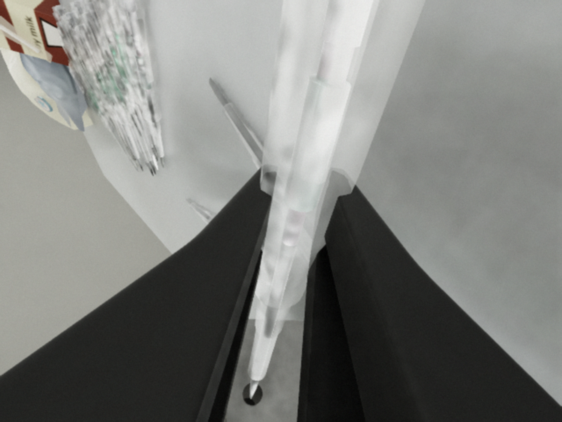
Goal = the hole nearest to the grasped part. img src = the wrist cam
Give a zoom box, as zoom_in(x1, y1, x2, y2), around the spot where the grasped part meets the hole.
zoom_in(210, 322, 310, 422)
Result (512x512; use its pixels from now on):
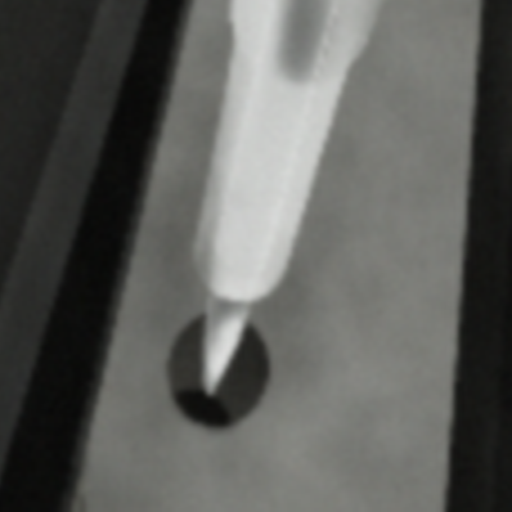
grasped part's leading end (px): [213, 362]
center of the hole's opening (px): [218, 368]
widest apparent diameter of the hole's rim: 116 px
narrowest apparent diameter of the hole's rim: 102 px
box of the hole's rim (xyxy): [167, 312, 269, 427]
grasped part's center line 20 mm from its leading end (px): [246, 229]
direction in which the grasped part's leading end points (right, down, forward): [-0.16, 0.76, 0.62]

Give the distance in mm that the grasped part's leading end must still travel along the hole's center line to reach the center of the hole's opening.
Can't tell exactly when looking along the axis: about 0 to 7 mm. A look from the side would settle it.
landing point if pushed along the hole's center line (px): [211, 368]

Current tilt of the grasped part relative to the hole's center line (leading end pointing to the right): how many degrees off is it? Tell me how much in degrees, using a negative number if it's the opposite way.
-2

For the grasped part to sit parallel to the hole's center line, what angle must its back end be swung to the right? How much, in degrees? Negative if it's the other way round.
-2

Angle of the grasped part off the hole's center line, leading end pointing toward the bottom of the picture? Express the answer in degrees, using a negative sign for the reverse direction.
+13

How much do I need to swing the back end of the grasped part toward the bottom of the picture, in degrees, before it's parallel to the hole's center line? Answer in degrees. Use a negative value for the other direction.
+13

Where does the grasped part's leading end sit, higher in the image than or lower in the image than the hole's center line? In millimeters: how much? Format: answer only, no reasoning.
0.0 mm
